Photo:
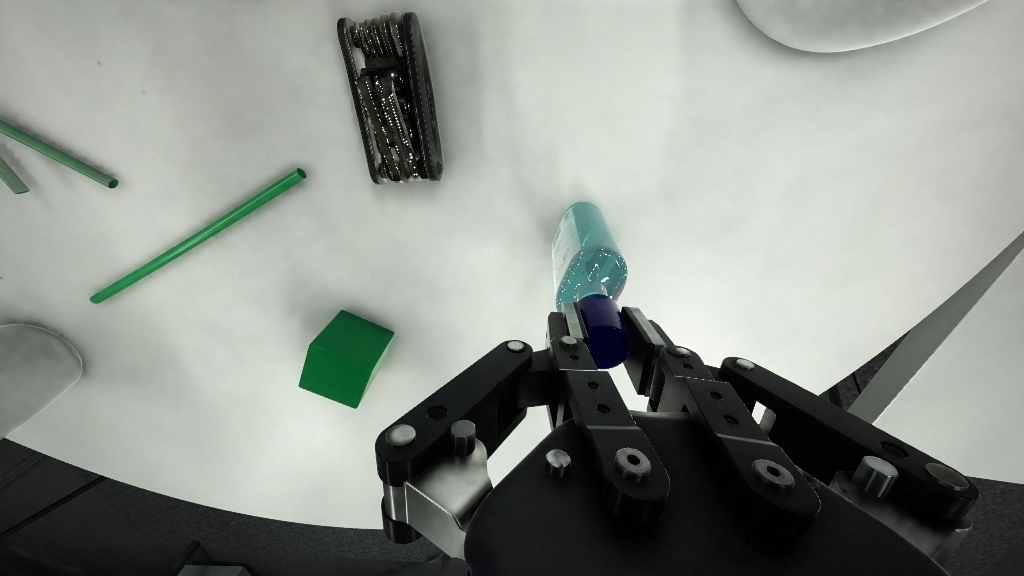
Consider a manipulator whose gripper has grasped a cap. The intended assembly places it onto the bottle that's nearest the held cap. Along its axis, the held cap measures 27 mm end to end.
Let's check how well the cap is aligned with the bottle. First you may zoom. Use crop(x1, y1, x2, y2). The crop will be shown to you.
crop(530, 230, 660, 360)
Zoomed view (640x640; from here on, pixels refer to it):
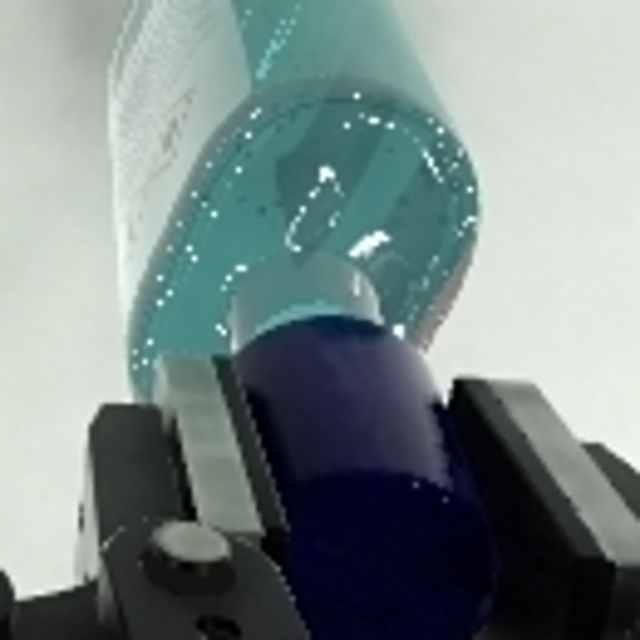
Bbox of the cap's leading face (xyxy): [207, 313, 439, 504]
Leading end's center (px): (322, 411)
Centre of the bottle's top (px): (301, 317)
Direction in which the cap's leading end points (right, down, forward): [0.08, -0.49, 0.87]

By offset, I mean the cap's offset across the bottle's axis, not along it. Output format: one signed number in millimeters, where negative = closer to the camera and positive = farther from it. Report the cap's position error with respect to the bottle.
2.0
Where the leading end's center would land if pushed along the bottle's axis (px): (304, 333)
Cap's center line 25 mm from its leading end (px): (357, 572)
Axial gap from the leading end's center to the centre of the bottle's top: 15.1 mm
